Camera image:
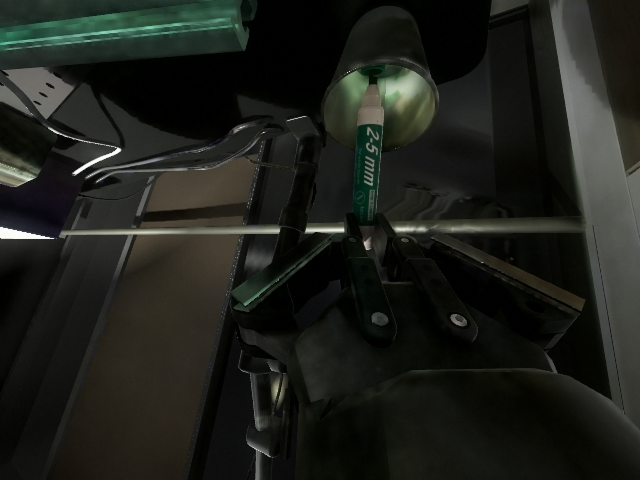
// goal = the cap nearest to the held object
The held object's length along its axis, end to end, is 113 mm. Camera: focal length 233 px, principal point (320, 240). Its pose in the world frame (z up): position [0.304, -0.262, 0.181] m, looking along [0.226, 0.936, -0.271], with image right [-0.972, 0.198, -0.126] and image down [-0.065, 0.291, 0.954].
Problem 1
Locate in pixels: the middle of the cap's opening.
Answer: (372, 72)
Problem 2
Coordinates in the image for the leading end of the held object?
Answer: (372, 75)
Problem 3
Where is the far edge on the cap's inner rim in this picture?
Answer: (372, 75)
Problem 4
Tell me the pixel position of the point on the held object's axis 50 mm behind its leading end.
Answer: (366, 157)
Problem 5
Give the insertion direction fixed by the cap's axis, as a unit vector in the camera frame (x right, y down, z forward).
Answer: [-0.01, -0.95, -0.31]
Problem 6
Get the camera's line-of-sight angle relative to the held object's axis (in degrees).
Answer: 67 degrees
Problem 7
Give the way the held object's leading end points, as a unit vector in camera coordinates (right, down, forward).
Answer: [0.03, -0.98, -0.21]
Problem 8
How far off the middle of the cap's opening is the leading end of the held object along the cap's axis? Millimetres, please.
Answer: 4 mm
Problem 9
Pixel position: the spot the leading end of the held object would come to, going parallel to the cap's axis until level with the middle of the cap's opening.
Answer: (372, 68)
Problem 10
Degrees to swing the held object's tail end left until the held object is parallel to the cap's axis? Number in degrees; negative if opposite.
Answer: -1
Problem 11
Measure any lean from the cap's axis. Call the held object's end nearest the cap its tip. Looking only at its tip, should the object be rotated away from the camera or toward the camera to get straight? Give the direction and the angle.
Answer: Toward the camera, 6°
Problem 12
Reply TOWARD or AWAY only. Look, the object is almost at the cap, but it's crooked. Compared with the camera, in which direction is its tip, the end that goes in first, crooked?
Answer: AWAY
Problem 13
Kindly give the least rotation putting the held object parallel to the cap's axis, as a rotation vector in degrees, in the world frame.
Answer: [-6, -1, 0]
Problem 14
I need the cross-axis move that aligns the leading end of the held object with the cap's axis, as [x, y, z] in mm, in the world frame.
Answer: [0.2, 5.0, -3.4]
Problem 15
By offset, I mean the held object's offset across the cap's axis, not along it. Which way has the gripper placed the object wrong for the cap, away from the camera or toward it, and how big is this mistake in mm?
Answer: Toward the camera, 6 mm.
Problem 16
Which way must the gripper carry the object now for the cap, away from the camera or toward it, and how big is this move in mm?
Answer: Away from the camera, 6 mm.
